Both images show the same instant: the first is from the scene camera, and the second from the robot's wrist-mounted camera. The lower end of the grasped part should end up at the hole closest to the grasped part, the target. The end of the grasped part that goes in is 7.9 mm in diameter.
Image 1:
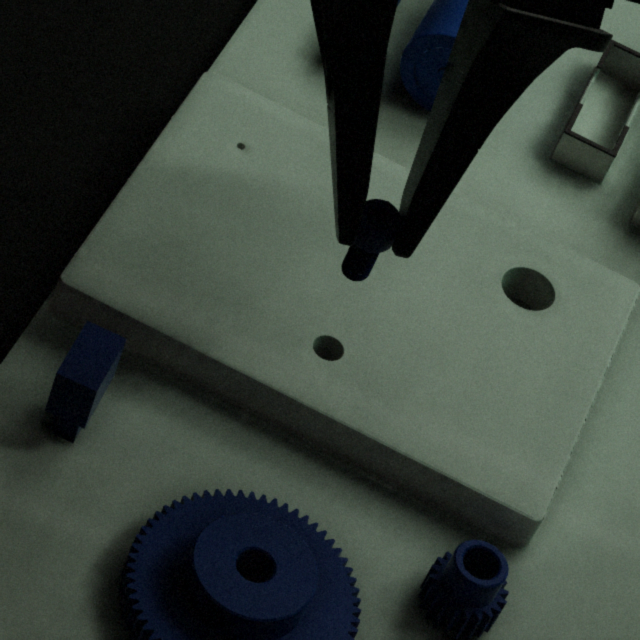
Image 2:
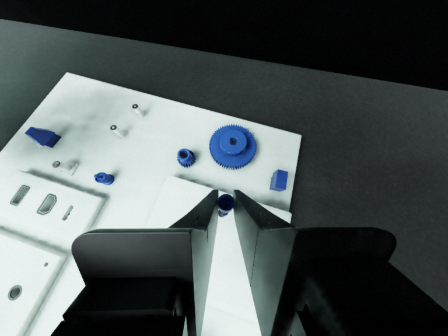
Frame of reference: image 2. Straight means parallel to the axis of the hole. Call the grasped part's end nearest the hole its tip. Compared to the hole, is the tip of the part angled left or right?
Left.
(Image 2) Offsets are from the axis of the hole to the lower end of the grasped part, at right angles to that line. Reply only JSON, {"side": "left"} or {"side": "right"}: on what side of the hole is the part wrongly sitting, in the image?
{"side": "right"}
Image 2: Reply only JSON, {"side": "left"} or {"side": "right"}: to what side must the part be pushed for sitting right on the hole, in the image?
{"side": "left"}
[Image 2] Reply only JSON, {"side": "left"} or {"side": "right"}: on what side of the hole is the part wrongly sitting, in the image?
{"side": "right"}
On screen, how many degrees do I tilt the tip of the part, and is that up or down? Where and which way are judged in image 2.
13°, up
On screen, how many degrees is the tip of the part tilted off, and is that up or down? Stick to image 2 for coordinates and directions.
13°, down
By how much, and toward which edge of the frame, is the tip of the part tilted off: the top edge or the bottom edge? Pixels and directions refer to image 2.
13° toward the bottom edge
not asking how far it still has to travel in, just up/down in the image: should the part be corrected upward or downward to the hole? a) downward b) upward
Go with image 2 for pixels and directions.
a
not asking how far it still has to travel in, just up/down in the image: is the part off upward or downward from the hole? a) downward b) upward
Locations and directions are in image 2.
b
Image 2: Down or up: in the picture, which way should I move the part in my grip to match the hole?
down
